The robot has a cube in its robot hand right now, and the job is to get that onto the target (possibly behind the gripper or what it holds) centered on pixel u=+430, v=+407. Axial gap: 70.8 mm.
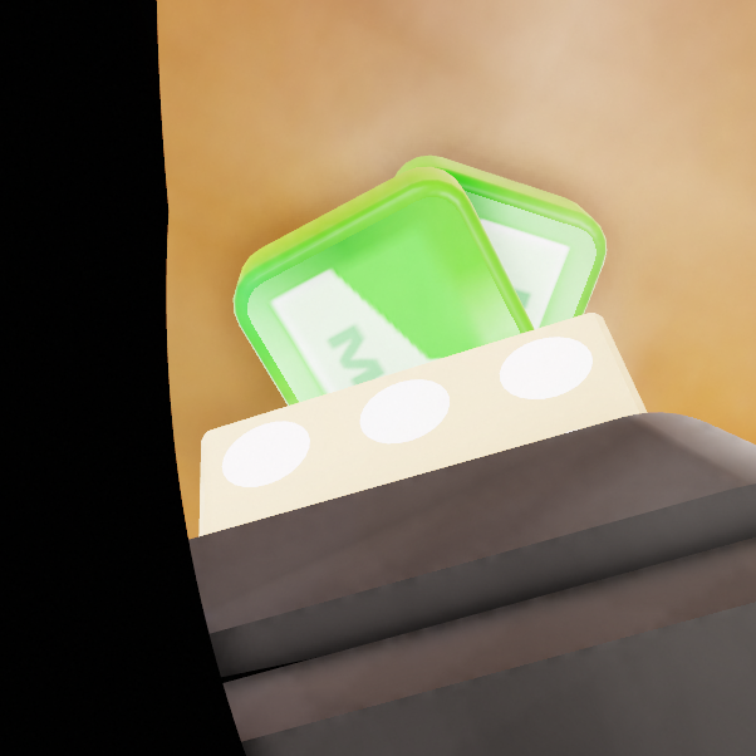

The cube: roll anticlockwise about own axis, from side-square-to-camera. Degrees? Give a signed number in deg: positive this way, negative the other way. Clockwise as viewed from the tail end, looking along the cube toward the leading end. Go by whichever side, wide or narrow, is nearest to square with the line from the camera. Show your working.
Across its leading end, its midline runs from (270, 562) to (630, 454)
Square to the camera, that would run from (265, 550) to (632, 467)
So it's rolled about 6° anticlockwise
Answer: 6
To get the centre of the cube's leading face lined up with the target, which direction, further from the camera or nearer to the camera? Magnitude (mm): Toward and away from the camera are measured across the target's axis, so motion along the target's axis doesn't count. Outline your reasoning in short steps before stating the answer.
Leading end at (448, 509), target at (430, 407)
Gap along the axis ≈ 70.8 mm
Pushed straight on, it lands at (414, 355)
Its miss has a component of 54.2 px nearer to the camera
Scale that way ≈ 4.61 px/mm
Offset = 54.2 / 4.61 = 11.8 mm
Answer: further, 11.8 mm
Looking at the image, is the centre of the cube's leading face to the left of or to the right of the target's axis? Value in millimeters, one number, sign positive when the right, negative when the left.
-0.9
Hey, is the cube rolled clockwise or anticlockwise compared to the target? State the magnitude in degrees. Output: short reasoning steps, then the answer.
Across its leading end, its midline runs from (270, 562) to (630, 454)
Matched to the target, that would run from (284, 581) to (622, 432)
So it's rolled about 10° clockwise
Answer: clockwise, 10°
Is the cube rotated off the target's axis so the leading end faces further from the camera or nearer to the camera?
nearer
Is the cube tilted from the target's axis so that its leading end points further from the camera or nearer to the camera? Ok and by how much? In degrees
nearer, 18°
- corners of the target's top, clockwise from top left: (219, 293), (450, 169), (622, 510), (413, 613)
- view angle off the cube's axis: 44°
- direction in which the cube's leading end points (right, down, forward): [-0.13, -0.61, 0.78]
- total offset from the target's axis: 11.8 mm
